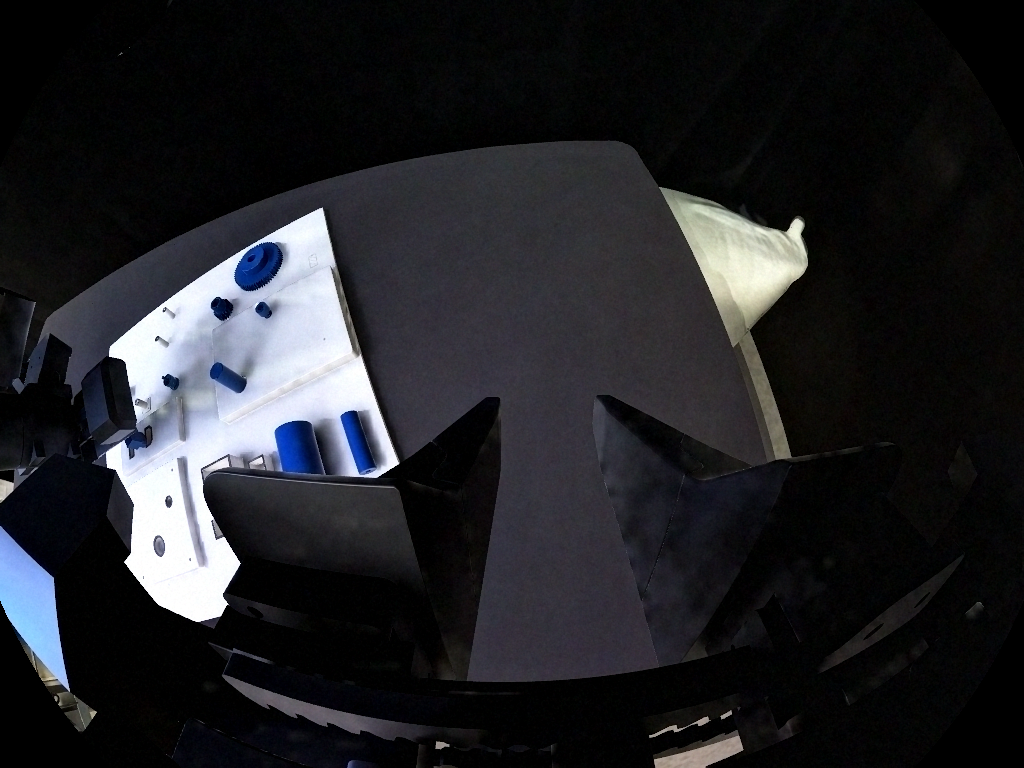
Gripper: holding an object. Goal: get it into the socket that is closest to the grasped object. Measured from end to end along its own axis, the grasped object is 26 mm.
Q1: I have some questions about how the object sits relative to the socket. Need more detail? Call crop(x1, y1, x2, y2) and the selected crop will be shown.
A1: crop(110, 370, 210, 470)
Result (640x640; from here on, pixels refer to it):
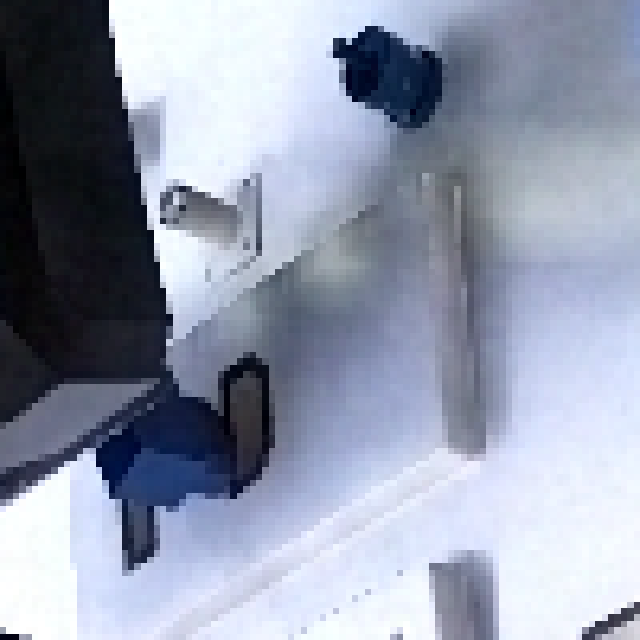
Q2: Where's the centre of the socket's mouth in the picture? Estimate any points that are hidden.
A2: [246, 421]
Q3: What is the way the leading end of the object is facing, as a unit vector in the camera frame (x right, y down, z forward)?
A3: [-0.06, 0.24, 0.97]
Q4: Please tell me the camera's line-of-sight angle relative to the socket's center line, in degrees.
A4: 55°
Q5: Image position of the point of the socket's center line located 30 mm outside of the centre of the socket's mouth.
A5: [120, 374]
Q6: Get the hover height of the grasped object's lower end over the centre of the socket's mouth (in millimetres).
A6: 4.6 mm
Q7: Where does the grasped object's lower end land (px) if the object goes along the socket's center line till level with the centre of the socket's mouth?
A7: [232, 451]
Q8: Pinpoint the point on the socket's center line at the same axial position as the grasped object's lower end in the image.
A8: [227, 414]
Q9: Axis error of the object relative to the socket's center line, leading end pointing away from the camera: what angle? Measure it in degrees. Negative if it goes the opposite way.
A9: 4
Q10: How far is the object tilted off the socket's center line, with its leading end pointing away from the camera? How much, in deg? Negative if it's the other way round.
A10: 4
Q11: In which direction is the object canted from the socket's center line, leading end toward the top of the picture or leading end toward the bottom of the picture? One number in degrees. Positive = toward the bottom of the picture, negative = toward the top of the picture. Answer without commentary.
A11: -6
